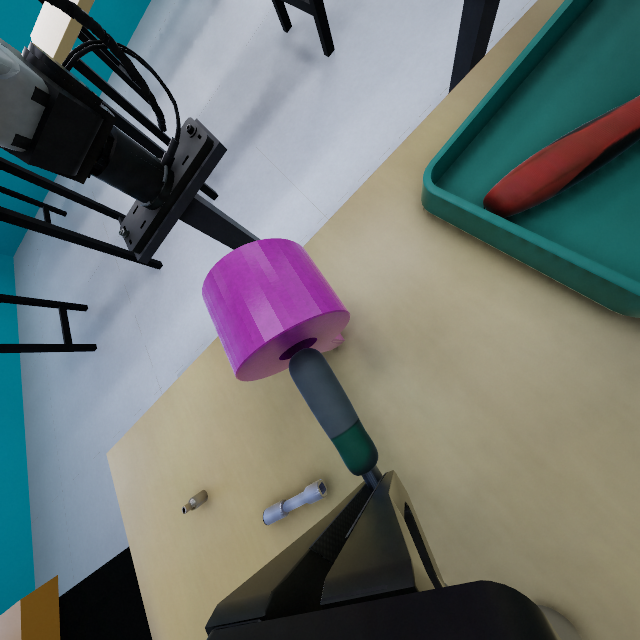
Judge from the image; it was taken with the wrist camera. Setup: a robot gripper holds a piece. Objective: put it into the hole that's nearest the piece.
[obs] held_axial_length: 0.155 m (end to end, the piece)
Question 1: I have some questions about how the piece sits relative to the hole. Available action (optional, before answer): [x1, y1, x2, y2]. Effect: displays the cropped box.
[220, 270, 440, 490]
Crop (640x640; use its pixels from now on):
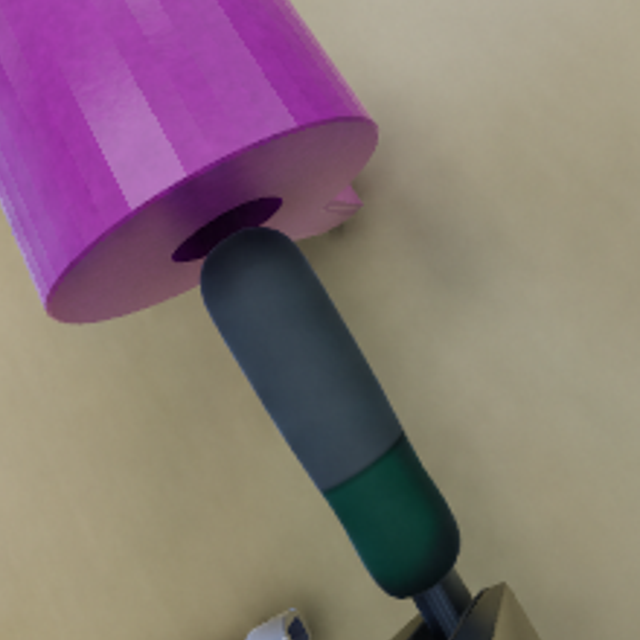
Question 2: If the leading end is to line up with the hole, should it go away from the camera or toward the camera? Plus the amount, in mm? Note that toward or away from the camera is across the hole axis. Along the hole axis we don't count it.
Hard to tell from this view: somewhere between 7.0 mm toward and 3.0 mm away. I'd look again from closer, or from another side.
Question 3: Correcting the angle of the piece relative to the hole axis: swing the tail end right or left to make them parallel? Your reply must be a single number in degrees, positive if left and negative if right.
1
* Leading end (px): (231, 237)
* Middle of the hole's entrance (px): (229, 230)
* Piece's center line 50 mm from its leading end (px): (364, 469)
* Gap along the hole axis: 1.2 mm
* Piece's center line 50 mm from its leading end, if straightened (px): (362, 472)
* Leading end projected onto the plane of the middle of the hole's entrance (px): (228, 232)
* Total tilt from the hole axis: 1°
